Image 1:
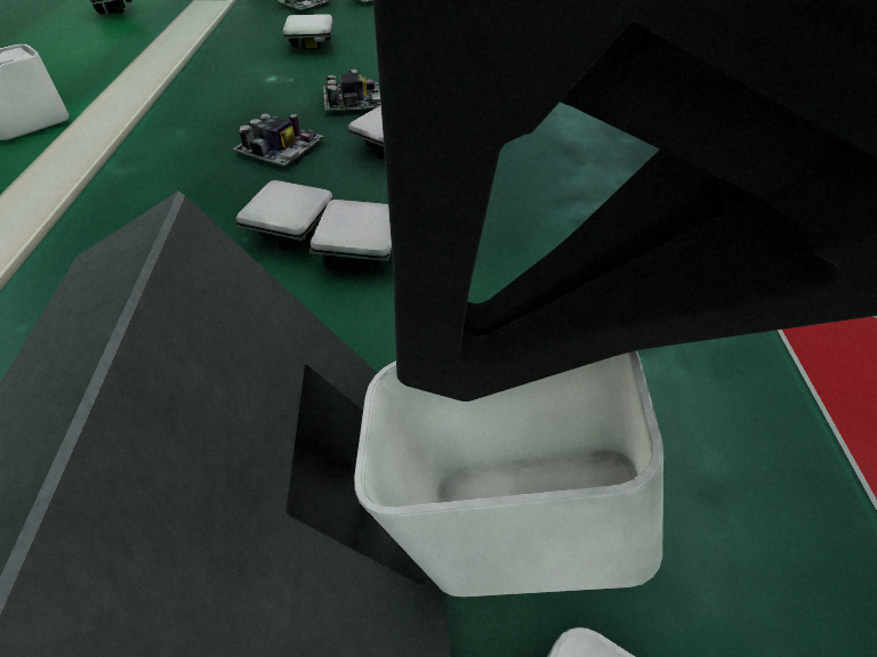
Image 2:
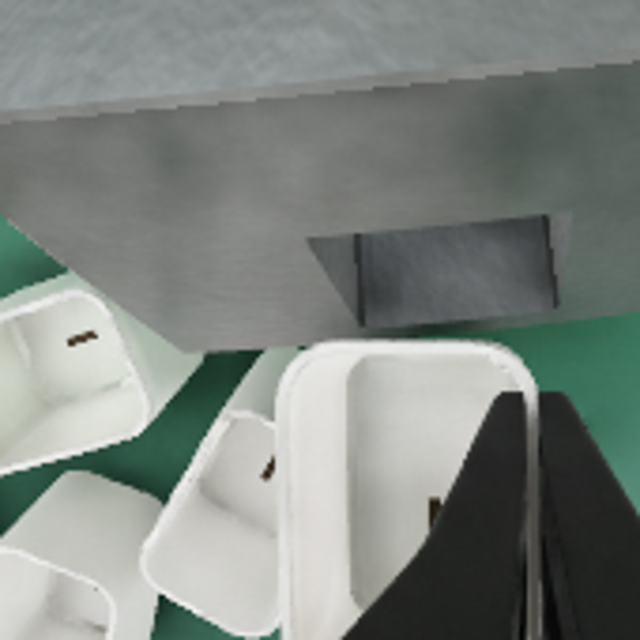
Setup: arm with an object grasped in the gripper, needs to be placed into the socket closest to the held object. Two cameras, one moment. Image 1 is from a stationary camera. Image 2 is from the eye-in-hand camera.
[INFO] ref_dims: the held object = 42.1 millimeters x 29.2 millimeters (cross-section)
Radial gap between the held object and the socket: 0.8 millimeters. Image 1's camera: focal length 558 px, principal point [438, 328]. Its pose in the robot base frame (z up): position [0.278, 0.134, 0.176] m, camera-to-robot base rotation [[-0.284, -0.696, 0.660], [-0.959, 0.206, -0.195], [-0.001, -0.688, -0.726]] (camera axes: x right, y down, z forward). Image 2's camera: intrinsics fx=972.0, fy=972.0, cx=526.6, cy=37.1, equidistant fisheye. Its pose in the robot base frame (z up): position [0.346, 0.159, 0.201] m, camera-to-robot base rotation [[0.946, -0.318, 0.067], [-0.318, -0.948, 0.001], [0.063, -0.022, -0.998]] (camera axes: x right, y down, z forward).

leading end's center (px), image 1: [401, 488]
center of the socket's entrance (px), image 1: [368, 479]
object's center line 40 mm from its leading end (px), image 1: [618, 465]
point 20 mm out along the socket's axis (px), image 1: [455, 448]
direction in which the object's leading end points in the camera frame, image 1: [-0.96, 0.17, 0.23]
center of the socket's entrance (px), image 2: [450, 280]
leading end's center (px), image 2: [421, 340]
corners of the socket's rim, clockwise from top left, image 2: [303, 238], [573, 211], [559, 309], [361, 329]
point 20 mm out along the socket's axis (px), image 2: [465, 427]
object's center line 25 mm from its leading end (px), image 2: [423, 527]
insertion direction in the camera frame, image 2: [-0.12, -0.85, 0.51]
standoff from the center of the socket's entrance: 7.9 mm
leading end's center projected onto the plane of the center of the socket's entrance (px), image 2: [416, 283]
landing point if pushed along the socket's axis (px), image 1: [366, 500]
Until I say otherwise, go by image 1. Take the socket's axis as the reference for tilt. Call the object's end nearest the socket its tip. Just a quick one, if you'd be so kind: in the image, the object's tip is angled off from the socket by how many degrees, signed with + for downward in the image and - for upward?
-11.9°
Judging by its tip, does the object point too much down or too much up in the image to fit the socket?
up
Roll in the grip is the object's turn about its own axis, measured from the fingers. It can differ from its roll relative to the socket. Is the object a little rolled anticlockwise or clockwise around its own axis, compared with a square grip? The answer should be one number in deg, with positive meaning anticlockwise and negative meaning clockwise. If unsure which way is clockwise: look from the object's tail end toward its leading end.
-0.4
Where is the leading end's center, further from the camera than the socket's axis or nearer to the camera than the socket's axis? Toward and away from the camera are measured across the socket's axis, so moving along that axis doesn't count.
nearer
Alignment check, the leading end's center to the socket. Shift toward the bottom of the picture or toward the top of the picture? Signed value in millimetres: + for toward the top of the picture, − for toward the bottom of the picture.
3.7
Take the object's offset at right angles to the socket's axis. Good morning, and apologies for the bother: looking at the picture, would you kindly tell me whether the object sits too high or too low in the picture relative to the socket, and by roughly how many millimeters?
Too low, by 3.7 mm
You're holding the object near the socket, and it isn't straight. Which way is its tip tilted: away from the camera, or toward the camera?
toward
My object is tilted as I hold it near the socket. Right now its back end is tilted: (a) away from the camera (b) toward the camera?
a
